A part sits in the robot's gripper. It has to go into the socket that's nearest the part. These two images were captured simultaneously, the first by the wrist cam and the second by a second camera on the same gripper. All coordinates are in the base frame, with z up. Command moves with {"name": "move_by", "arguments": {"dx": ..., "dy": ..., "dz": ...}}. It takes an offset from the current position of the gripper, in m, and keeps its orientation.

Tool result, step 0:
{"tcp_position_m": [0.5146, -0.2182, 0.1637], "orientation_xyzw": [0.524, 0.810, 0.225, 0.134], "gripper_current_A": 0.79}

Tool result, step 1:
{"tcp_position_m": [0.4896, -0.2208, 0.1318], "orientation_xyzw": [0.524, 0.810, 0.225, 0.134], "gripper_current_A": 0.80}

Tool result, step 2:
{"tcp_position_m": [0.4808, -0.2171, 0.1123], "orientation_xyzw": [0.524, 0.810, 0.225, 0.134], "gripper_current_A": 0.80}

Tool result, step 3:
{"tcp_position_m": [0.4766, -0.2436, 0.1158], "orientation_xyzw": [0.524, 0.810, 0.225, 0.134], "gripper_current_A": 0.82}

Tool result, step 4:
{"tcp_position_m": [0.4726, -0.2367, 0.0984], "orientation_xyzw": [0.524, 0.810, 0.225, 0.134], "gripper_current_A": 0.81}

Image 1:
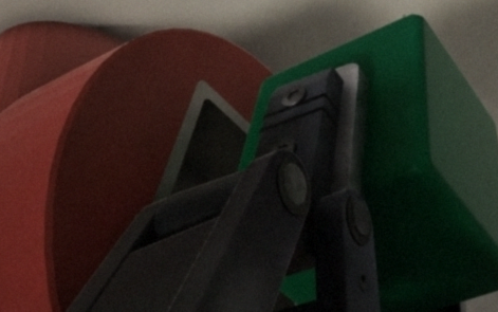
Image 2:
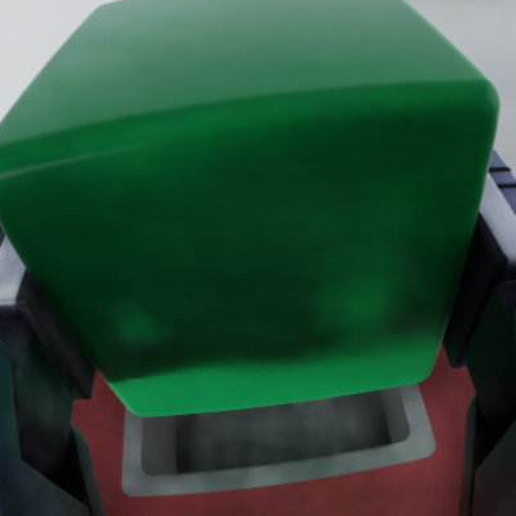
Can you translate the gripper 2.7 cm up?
{"name": "move_by", "arguments": {"dx": 0.0000, "dy": 0.0000, "dz": 0.0270}}
